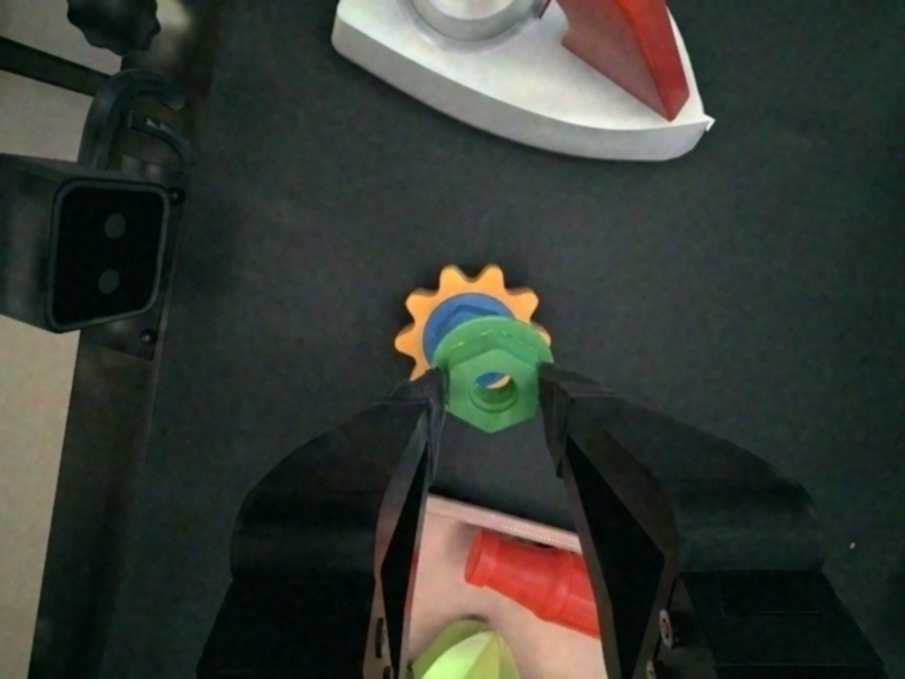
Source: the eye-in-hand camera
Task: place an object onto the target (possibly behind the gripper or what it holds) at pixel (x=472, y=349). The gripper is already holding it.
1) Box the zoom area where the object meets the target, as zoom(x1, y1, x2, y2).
zoom(420, 280, 600, 460)
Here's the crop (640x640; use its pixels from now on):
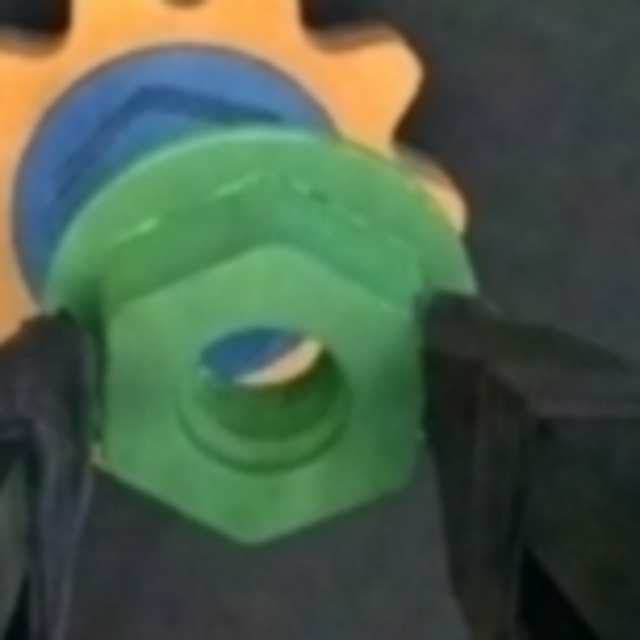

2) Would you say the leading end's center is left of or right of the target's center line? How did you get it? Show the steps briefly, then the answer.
Leading end at [257, 313], target at [186, 247]
Gap along the axis ≈ 23.9 mm
Pushed straight on, it lands at [247, 239]
Its miss has a component of 60.5 px right
Scale that way ≈ 10.87 px/mm
Offset = 60.5 / 10.87 = 5.6 mm
Final answer: right

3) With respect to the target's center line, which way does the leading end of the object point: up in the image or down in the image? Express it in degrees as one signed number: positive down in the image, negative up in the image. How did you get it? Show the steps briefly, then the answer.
Leading end at [257, 313]
10 mm back along its center line: [262, 384]
If it were straight, that would be at [262, 351]
The difference has a component of 34.5 px down in the image
At about 12.76 px/mm, that's 34.5 / 12.76 = 2.7 mm
Its rear end leans asin(2.7 / 10) = 16° that way, so its leading end points up in the image
Final answer: -16

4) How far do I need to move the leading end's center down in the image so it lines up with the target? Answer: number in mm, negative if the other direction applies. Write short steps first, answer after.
Leading end at [257, 313], target at [186, 247]
Gap along the axis ≈ 23.9 mm
Pushed straight on, it lands at [247, 239]
Its miss has a component of 8.0 px up in the image
Scale that way ≈ 10.59 px/mm
Offset = 8.0 / 10.59 = 0.8 mm
Final answer: 0.8

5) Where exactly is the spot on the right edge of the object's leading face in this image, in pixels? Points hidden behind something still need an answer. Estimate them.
[473, 315]

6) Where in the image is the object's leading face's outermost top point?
[263, 120]

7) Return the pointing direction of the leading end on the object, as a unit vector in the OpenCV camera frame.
[0.03, -0.49, 0.87]

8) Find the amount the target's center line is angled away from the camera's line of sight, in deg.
15°

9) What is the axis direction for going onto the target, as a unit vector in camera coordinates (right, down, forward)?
[0.03, -0.23, 0.97]
